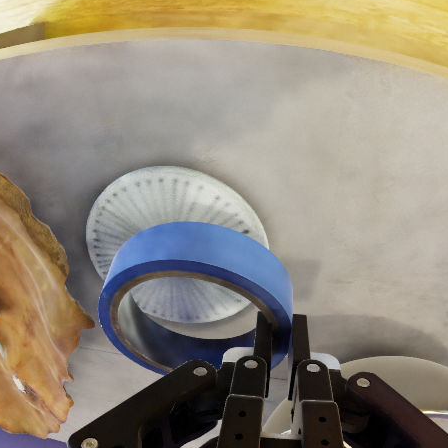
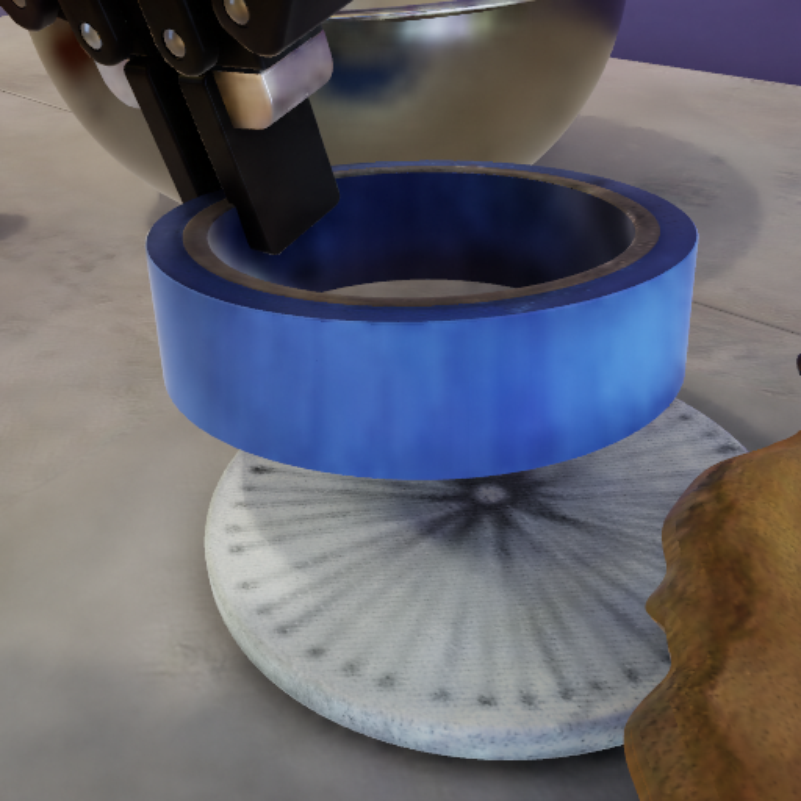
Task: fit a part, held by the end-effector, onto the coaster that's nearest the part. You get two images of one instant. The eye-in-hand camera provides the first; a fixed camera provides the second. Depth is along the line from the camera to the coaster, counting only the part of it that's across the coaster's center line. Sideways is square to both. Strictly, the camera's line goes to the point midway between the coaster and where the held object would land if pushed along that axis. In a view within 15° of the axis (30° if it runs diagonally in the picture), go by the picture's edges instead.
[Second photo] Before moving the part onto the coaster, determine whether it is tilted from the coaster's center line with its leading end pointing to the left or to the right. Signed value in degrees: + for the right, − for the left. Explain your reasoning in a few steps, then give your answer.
Leading end at (422, 347)
20 mm back along its center line: (421, 243)
If it were straight, that would be at (419, 247)
The difference has a component of 1.8 px to the right
At about 5.69 px/mm, that's 1.8 / 5.69 = 0.3 mm
Its back end leans asin(0.3 / 20) = 1° that way, so its leading end points to the left
Answer: -1
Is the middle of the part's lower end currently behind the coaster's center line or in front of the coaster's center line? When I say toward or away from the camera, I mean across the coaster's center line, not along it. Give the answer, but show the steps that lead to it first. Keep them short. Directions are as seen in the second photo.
The second photo: leading end at (422, 347), coaster at (490, 494)
The first photo: leading end at (199, 295), coaster at (172, 257)
Let g be the gap along the axis, d the offset away from the second photo's camera, and s the offset to the right in the second photo
s ≈ -12.3 mm
In the second photo it looks 26.9 mm out along the axis: 0.78 g + 0.62 d + 0.03 s = 26.9
In the first photo it looks 20.3 mm across the axis (right is positive): 0.88 d - 0.47 s = 20.3
Solving: g = 21.8 mm, d = 16.5 mm
Answer: behind
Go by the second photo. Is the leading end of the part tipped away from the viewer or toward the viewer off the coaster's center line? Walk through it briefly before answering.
Leading end at (422, 347)
20 mm back along its center line: (421, 243)
If it were straight, that would be at (419, 247)
The difference has a component of 4.7 px away from the viewer
At about 2.3 px/mm, that's 4.7 / 2.3 = 2.0 mm
Its back end leans asin(2.0 / 20) = 6° that way, so its leading end points toward the viewer
Answer: toward
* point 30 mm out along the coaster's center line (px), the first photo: (156, 295)
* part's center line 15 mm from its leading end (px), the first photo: (194, 318)
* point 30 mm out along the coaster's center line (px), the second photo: (493, 352)
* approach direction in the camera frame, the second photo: [0.04, 0.84, 0.54]
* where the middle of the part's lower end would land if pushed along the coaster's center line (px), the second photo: (425, 443)
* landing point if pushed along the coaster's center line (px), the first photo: (208, 268)
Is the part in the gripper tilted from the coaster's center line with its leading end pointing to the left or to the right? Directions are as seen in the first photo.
left
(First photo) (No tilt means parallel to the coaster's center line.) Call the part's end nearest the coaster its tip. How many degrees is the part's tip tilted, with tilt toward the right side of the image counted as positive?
-5°
